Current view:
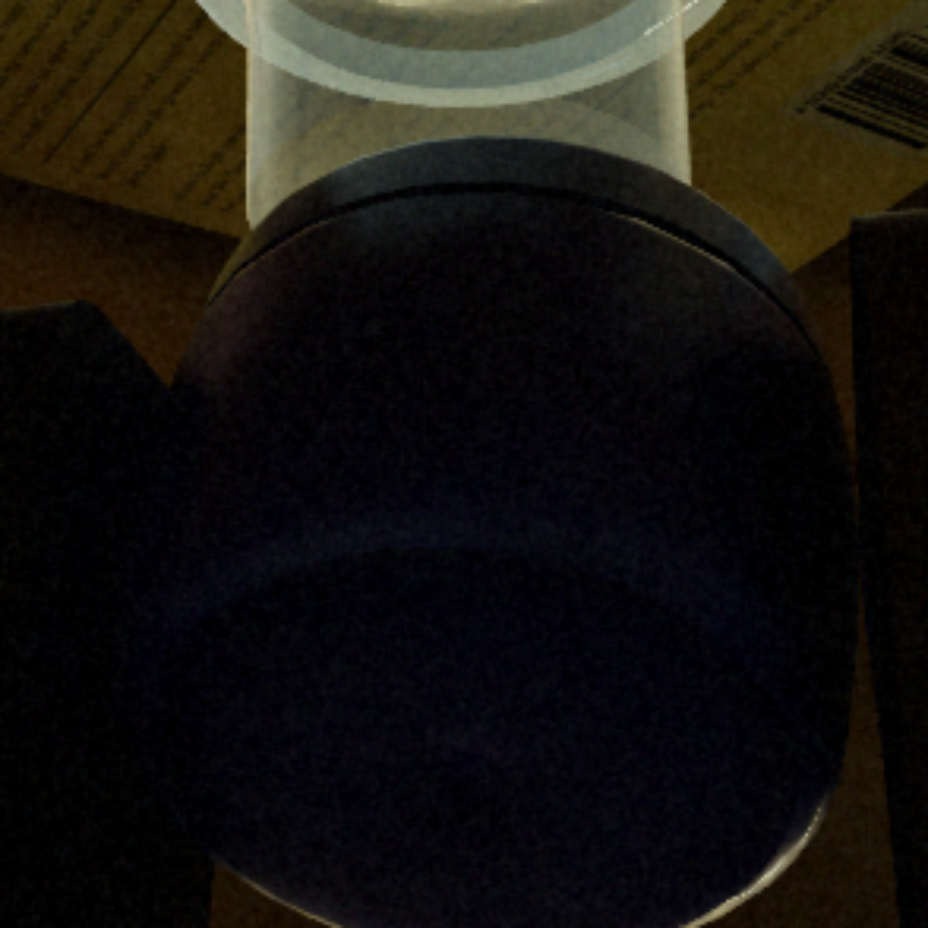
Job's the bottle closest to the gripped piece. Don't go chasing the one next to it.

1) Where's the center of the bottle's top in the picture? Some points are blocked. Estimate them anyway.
(469, 217)
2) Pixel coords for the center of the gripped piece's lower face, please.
(512, 375)
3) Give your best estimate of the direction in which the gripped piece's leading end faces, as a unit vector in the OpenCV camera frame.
[0.10, -0.55, 0.83]
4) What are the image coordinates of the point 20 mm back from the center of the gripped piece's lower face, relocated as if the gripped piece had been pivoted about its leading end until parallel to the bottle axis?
(526, 805)
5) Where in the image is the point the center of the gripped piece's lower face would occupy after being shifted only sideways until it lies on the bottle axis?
(472, 381)
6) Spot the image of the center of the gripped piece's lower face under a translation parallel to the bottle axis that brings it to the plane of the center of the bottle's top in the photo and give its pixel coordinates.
(507, 210)
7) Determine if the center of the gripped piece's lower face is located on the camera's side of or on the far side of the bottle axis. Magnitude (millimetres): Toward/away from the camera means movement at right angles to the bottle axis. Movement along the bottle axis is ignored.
Camera's side, 1 mm
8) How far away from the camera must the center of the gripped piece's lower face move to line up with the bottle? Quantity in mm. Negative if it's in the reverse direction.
1
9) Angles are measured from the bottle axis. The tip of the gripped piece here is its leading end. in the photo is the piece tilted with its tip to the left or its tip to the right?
right
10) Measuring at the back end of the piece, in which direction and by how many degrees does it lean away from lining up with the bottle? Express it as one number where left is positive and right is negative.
+5.9°
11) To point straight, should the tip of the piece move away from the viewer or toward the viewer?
toward
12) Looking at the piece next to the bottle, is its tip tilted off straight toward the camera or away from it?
Its tip is tilted off away from the camera.
